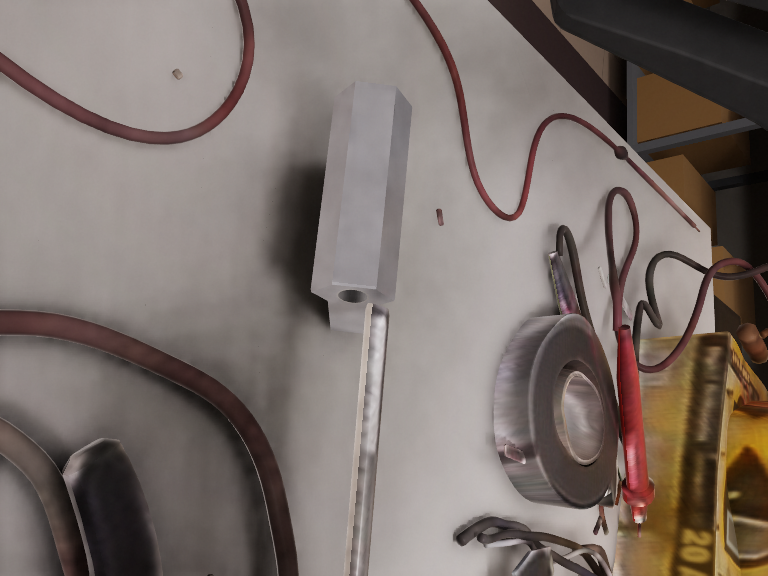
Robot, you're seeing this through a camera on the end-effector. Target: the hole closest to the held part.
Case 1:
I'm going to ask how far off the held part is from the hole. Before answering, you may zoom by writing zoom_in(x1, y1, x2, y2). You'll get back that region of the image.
zoom_in(230, 240, 490, 500)
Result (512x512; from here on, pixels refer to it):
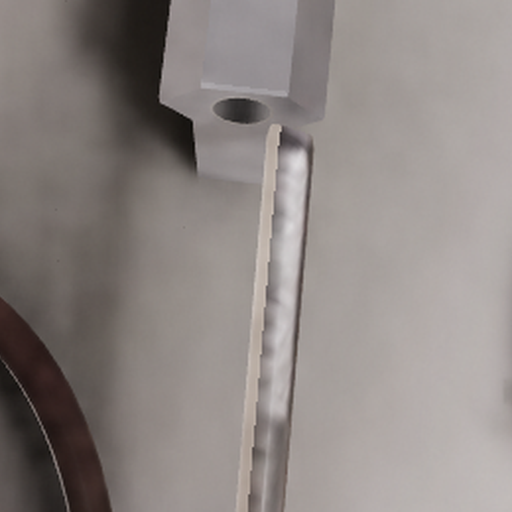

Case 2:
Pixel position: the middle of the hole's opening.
(241, 111)

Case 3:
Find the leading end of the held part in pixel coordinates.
(290, 124)

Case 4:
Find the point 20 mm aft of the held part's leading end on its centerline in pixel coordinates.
(276, 292)

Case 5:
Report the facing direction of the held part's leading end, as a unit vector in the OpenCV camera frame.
[0.08, -0.98, 0.19]

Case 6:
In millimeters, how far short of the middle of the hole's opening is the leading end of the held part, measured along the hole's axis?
1.6 mm

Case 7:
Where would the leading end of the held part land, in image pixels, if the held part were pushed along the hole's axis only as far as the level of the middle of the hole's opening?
(291, 111)

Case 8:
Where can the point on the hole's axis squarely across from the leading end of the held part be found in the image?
(240, 124)

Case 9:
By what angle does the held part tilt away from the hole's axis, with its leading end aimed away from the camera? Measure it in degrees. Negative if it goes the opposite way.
-5

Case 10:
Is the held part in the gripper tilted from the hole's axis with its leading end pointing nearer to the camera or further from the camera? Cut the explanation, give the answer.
Nearer

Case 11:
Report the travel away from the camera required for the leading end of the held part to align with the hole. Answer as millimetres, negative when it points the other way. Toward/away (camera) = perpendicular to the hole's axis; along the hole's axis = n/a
2.3

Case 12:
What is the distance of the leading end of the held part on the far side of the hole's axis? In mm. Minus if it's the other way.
-2.3

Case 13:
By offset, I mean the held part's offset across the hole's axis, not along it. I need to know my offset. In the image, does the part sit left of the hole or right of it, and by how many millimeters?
Right of it, 6.0 mm

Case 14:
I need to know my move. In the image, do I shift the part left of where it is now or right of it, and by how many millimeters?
Left of it, 6.0 mm
